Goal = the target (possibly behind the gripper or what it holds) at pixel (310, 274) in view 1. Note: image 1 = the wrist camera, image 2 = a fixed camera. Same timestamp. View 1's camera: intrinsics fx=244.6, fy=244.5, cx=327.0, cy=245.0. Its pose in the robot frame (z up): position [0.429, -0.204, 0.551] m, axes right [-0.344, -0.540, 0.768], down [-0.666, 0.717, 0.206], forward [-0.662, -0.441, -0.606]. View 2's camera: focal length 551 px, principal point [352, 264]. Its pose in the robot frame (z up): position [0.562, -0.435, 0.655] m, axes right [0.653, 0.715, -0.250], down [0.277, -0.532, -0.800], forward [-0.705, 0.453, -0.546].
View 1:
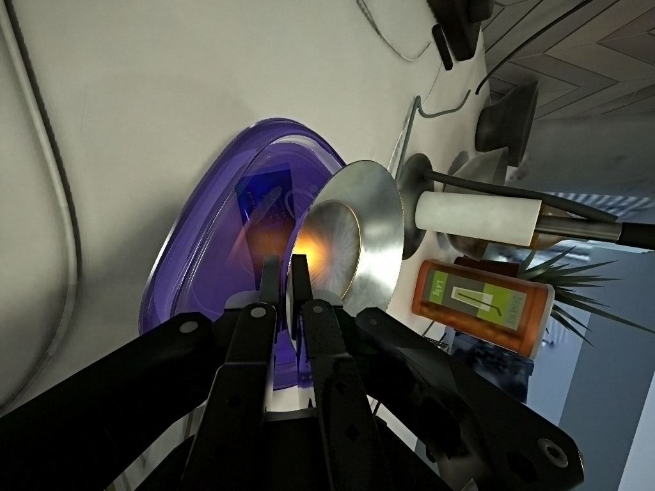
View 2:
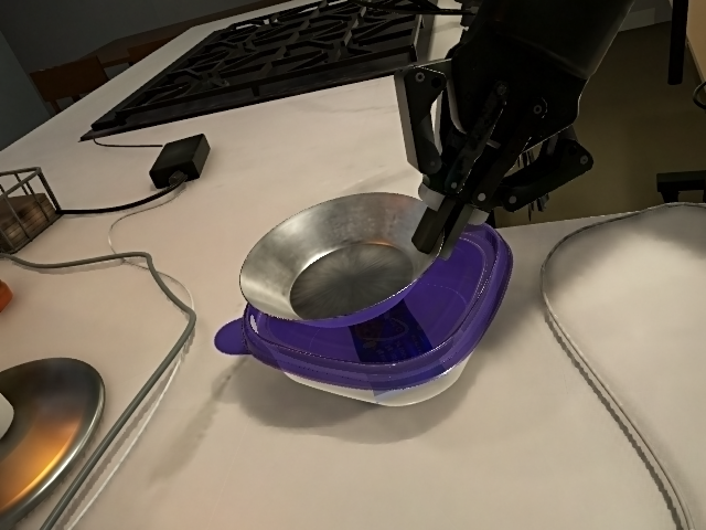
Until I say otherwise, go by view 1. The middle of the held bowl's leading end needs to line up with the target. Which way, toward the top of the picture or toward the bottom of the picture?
down
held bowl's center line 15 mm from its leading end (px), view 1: [345, 263]
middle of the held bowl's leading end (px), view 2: [350, 282]
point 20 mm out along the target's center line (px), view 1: [333, 282]
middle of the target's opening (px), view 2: [372, 272]
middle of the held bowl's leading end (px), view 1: [328, 258]
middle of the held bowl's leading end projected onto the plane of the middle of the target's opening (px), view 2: [351, 285]
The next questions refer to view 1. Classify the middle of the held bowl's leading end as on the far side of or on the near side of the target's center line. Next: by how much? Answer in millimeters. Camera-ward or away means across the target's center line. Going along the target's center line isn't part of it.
10 mm to the far side
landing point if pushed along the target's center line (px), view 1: [325, 257]
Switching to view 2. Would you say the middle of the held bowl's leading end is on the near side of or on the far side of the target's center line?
near side
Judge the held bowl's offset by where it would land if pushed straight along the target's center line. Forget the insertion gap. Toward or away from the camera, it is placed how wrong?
Too much toward the camera
